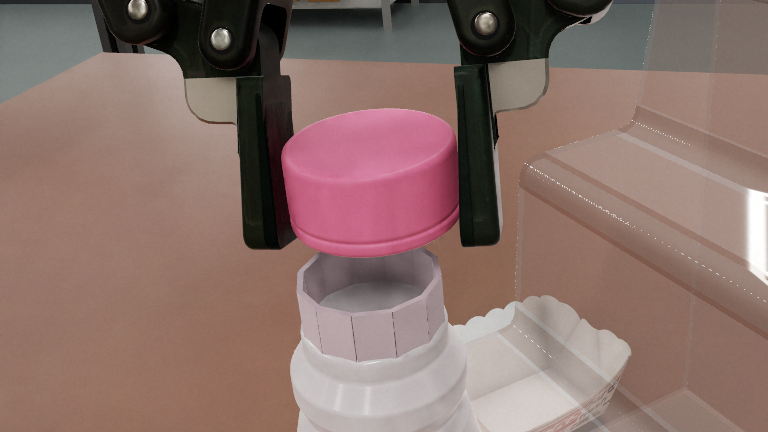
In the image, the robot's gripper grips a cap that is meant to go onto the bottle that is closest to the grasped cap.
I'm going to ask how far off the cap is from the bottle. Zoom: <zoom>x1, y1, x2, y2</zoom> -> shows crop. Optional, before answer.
<zoom>180, 50, 510, 380</zoom>
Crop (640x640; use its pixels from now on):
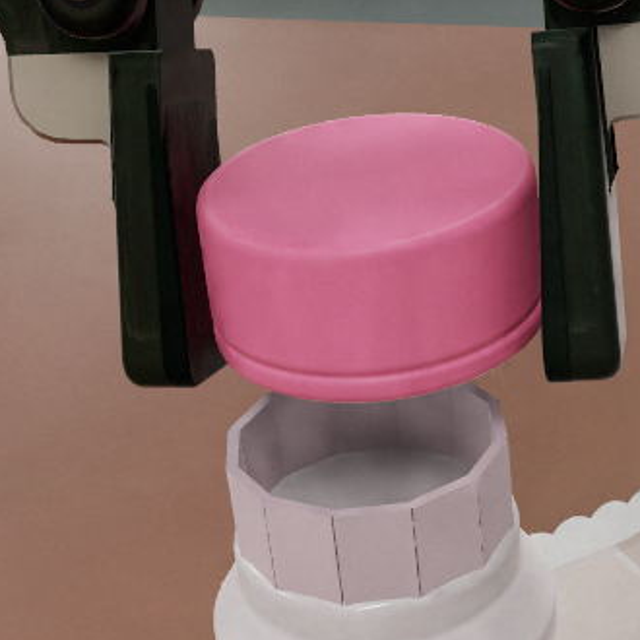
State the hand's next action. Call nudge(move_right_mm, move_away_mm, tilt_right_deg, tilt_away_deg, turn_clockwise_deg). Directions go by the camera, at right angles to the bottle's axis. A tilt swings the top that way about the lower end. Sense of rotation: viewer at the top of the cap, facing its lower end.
nudge(-3.4, -7.0, 1, 0, 0)
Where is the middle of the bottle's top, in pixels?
[365, 433]
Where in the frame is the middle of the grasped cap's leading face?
[382, 320]
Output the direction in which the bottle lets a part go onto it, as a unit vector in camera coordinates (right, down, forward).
[0.09, 0.88, 0.47]
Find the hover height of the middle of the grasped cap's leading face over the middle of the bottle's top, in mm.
11.2 mm
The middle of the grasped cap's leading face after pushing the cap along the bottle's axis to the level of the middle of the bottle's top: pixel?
[390, 400]
